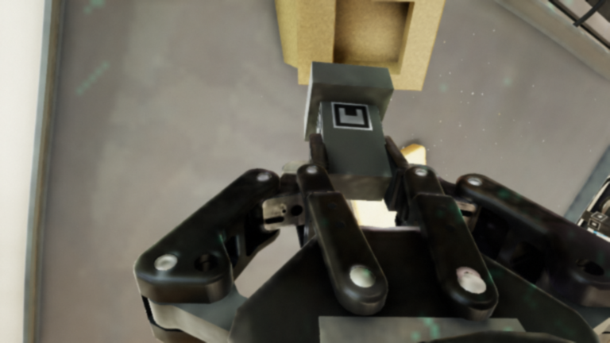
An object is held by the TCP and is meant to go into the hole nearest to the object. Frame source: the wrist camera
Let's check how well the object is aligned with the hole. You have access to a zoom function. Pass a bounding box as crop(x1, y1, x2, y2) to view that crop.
crop(210, 0, 530, 320)
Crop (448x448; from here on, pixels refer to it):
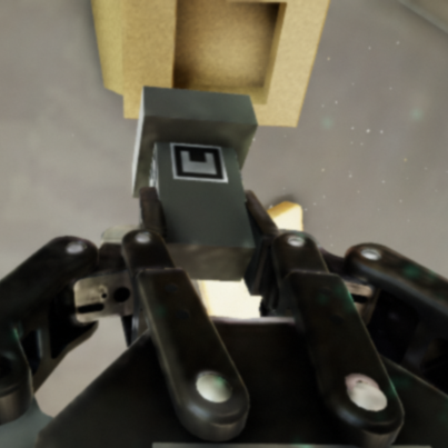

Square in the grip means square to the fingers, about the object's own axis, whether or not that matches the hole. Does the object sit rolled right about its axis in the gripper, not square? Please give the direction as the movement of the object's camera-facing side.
Yes

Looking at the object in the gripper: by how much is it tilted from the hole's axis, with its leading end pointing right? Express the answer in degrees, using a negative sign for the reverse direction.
-7

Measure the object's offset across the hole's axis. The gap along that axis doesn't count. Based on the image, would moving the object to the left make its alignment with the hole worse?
Yes

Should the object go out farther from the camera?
No

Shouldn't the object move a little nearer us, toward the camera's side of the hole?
Yes

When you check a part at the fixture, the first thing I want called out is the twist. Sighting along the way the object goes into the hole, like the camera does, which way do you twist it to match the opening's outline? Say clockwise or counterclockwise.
counterclockwise

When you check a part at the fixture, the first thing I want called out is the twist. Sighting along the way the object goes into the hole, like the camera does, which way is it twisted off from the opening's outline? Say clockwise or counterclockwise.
clockwise

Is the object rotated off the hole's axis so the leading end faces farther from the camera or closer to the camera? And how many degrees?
Closer, 6°

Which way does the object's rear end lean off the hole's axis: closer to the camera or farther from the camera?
Farther

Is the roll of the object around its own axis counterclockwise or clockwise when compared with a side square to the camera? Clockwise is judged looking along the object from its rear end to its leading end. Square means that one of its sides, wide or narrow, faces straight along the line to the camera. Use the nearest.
Clockwise
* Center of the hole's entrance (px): (223, 55)
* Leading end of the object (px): (186, 134)
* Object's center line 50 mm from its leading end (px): (198, 224)
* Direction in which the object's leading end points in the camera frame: [-0.01, -0.77, 0.64]
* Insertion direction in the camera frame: [0.12, -0.70, 0.70]
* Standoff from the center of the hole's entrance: 35.5 mm
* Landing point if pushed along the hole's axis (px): (189, 93)
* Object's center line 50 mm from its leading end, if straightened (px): (180, 214)
